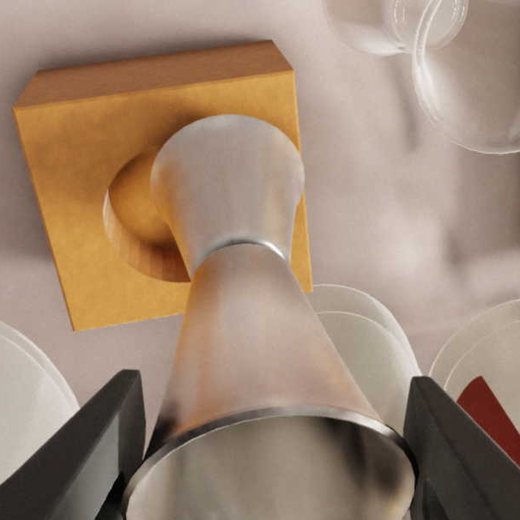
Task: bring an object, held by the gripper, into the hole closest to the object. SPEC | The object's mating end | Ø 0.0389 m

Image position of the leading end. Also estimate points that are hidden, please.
(228, 182)
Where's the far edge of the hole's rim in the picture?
(193, 281)
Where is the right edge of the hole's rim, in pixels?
(260, 204)
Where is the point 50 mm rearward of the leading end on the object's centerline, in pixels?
(247, 320)
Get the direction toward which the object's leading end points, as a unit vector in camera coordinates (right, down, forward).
[-0.13, -0.55, 0.82]
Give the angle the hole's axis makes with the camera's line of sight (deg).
26°
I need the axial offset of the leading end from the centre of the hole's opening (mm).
12.2 mm
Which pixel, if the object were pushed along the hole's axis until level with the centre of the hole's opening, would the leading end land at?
(224, 164)
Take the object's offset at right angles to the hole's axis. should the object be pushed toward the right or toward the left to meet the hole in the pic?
toward the left
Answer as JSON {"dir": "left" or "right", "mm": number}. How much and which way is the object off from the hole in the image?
{"dir": "right", "mm": 12.8}
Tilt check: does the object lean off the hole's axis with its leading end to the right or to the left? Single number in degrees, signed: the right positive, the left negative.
+2
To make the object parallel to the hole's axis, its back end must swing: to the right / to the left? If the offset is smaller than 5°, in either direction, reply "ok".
ok
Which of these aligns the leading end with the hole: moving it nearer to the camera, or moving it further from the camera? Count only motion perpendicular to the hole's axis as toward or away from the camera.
Further
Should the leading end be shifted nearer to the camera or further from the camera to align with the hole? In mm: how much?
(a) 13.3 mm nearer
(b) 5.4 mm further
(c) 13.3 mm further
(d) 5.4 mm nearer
c
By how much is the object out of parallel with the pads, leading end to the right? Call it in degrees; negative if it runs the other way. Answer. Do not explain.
-8
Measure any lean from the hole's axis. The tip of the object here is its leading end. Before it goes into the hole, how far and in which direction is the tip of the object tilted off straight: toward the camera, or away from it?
9° toward the camera
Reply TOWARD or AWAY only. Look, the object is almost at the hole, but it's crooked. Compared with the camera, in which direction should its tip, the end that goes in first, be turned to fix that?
AWAY
